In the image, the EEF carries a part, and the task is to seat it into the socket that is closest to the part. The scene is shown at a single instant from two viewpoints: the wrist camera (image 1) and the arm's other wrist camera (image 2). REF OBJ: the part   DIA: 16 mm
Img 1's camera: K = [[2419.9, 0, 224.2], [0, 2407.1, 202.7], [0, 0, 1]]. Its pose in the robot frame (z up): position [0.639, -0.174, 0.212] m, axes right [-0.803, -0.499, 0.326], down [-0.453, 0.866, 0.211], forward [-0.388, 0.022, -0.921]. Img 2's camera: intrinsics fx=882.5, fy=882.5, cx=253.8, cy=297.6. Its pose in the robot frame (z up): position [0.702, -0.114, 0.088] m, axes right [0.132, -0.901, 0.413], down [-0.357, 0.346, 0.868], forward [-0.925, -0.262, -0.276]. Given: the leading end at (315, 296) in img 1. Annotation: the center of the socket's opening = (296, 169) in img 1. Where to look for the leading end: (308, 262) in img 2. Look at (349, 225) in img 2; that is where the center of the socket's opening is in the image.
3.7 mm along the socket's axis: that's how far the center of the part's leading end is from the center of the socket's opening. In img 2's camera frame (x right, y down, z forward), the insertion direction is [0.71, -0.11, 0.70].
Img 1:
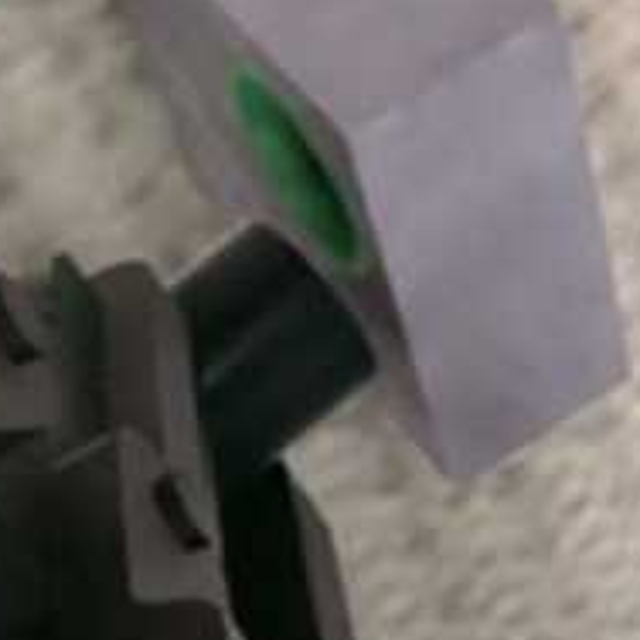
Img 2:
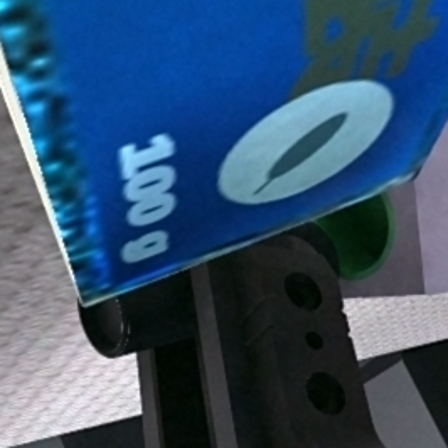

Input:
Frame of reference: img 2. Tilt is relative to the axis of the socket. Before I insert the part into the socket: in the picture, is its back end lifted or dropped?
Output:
Dropped
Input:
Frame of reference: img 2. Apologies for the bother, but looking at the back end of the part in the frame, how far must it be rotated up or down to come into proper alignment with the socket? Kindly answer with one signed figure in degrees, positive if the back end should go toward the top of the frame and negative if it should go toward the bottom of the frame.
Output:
+5°
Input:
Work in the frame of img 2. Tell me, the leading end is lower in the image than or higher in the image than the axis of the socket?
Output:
lower
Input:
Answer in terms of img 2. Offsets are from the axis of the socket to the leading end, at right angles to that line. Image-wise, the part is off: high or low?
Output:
Low
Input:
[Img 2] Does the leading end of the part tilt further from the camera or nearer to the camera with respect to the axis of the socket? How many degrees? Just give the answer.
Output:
nearer, 5 degrees
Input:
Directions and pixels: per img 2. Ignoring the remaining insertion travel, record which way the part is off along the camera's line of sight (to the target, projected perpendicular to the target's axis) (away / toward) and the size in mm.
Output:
Away, 7.2 mm
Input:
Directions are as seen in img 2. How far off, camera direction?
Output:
7.2 mm too far from the camera.
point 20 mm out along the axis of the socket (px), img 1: (76, 302)
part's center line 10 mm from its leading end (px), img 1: (215, 376)
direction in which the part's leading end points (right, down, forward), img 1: [0.77, -0.61, 0.18]
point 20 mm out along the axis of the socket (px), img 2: (271, 231)
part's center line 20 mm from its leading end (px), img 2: (223, 283)
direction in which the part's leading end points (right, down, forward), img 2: [0.75, -0.20, 0.63]
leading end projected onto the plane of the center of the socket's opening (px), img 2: (322, 261)
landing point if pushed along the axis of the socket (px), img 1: (354, 272)
